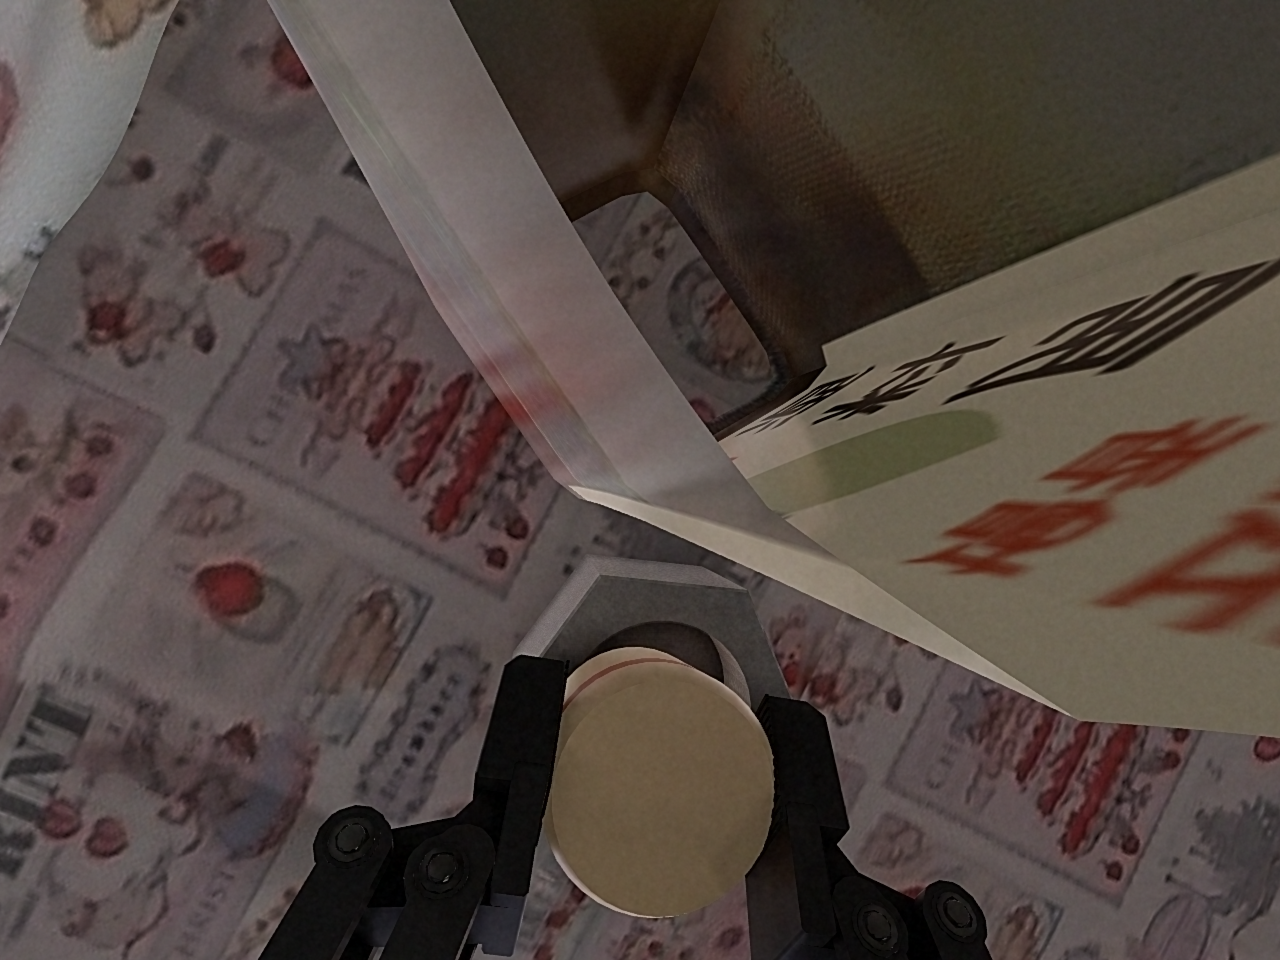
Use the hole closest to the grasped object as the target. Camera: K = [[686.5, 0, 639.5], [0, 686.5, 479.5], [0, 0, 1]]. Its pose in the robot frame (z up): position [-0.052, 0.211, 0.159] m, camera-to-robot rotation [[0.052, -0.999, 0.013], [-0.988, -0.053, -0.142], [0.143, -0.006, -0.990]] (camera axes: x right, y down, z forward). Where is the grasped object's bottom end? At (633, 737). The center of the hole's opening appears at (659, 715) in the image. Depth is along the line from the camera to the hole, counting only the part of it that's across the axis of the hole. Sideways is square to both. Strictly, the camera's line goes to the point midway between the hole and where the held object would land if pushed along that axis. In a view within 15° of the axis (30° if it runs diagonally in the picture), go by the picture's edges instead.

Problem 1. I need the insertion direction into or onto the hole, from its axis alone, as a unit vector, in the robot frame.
[0.00, 0.00, -1.00]

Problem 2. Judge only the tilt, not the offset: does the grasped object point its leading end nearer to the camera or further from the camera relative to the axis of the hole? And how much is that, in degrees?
further, 7.1 degrees

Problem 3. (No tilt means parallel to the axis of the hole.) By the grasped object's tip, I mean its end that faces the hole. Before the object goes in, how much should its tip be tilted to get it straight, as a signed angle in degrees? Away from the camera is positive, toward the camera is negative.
-7.1°

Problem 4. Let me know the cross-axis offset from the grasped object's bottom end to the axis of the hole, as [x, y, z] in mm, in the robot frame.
[1.7, -5.5, 0.0]

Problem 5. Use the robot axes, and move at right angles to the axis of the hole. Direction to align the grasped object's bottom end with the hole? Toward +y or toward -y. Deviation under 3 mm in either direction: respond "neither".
-y

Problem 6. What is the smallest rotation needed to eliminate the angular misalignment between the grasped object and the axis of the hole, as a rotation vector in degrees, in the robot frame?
[1, -7, 0]

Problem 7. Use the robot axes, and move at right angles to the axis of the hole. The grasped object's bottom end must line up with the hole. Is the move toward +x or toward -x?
+x
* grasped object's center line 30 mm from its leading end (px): (661, 793)
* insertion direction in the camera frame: [-0.14, 0.01, 0.99]
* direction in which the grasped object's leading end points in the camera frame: [-0.13, 0.13, 0.98]
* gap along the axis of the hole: 6 mm
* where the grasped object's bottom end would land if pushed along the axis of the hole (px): (629, 724)
